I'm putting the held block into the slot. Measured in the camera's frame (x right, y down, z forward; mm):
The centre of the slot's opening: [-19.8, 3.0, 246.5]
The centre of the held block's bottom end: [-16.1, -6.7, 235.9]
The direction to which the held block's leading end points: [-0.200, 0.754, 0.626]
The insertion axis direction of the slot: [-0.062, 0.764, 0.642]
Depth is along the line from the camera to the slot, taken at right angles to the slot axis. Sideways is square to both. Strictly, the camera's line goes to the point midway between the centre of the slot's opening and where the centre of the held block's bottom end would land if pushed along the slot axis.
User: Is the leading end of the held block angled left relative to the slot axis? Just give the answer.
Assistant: Yes

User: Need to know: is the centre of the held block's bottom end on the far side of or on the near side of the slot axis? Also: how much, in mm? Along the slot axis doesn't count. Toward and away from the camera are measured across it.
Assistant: 2.0 mm to the near side

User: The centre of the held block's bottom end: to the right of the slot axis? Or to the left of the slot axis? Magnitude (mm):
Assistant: 2.7 mm right
